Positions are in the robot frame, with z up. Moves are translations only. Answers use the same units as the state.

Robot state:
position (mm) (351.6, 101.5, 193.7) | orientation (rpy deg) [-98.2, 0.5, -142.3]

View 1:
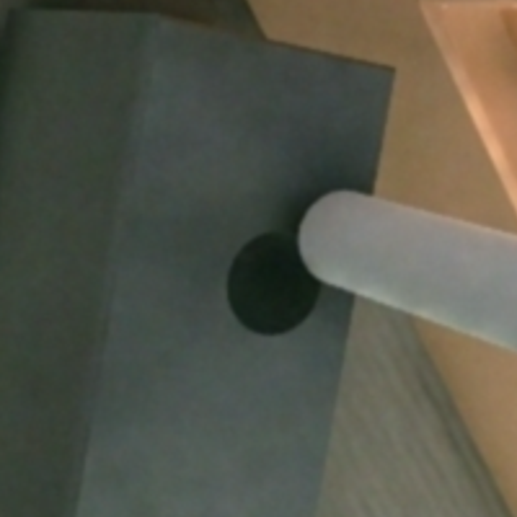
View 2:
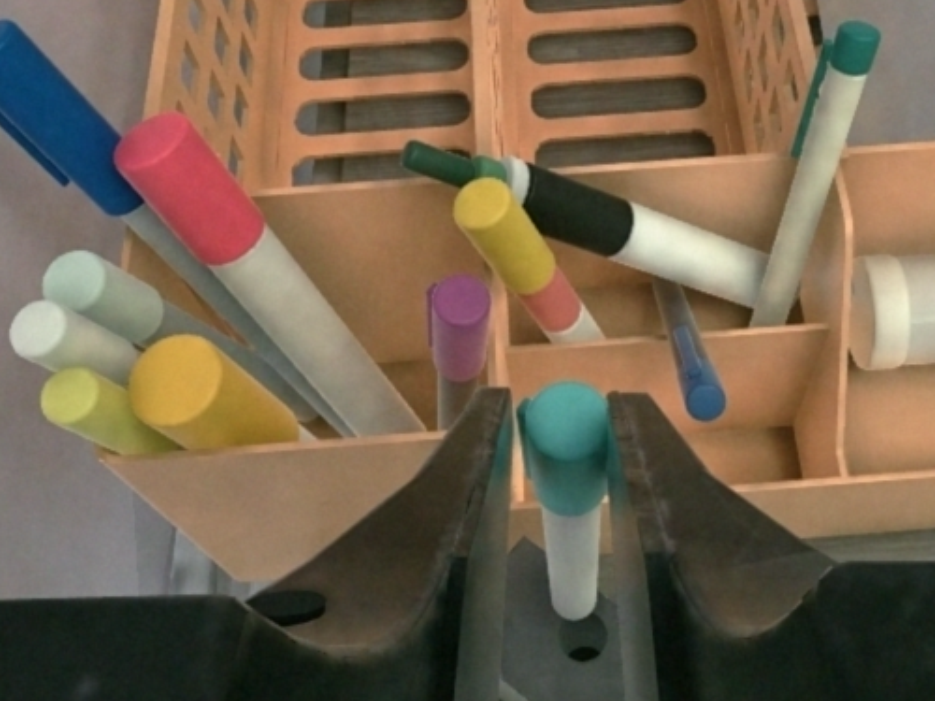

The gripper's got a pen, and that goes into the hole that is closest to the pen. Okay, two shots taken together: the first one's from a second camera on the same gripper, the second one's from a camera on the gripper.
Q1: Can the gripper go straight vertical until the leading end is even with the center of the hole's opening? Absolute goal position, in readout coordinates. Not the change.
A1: (351.6, 101.5, 191.4)
